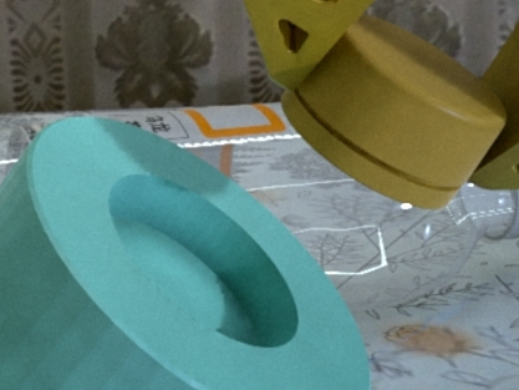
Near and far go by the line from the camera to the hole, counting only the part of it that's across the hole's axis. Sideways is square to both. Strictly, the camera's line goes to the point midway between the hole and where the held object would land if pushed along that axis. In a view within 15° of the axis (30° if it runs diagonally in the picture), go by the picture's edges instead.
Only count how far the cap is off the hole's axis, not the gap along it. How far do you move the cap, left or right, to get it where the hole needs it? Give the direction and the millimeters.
7.5 mm left

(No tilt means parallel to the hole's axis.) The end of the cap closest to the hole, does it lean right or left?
It leans right.

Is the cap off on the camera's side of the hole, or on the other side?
the other side

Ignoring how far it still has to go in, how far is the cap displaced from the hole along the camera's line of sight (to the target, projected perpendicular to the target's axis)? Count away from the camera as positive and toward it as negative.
+12.9 mm
